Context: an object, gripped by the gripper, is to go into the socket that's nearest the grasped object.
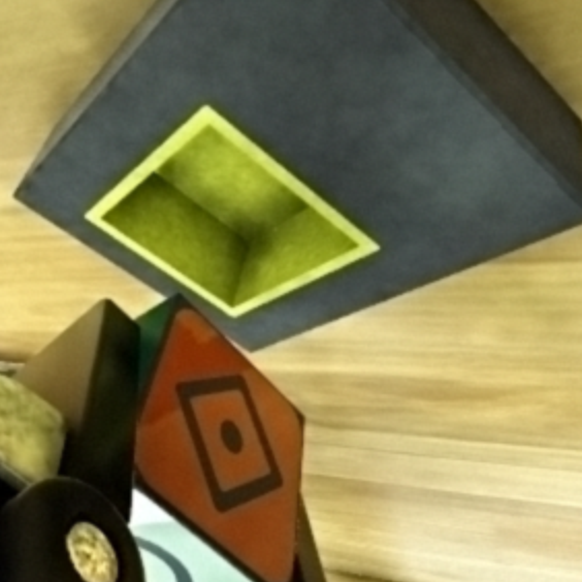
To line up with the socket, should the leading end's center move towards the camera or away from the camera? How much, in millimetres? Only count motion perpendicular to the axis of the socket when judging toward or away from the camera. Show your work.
Leading end at [175, 391], socket at [222, 231]
Gap along the axis ≈ 25.7 mm
Pushed straight in, it lands at [212, 266]
Its miss has a component of 36.6 px away from the camera
Scale that way ≈ 3.52 px/mm
Offset = 36.6 / 3.52 = 10.4 mm
Final answer: 10.4 mm towards
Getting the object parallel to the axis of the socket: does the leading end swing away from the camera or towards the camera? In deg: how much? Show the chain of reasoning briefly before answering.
If it were straight, the object would be seen about 65° from end-on
It's seen about 49° from end-on
Its back end leans 65 - 49 = 16° towards the camera, so its leading end points away from the camera
Final answer: 16 degrees towards
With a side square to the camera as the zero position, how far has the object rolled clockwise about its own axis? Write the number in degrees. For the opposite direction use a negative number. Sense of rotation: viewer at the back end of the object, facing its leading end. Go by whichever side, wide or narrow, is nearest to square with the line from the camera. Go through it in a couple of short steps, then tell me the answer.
Across its leading end, its midline runs from [110, 332] to [233, 444]
Square to the camera, that would run from [87, 364] to [263, 418]
So it's rolled about 36° clockwise
Final answer: 36
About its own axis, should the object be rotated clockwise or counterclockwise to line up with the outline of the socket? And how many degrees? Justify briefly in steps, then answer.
Across its leading end, its midline runs from [110, 332] to [233, 444]
Matched to the socket, that would run from [103, 337] to [241, 441]
So it's rolled about 6° clockwise
Final answer: 6 degrees counterclockwise
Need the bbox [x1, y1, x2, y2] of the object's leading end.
[51, 290, 306, 469]
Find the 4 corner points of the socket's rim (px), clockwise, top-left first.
[99, 218], [208, 123], [360, 246], [232, 308]
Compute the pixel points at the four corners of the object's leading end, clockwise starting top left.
[51, 368], [179, 290], [306, 416], [171, 469]
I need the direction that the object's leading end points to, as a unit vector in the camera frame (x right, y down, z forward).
[0.21, -0.58, 0.79]
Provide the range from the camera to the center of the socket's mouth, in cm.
10.4 cm
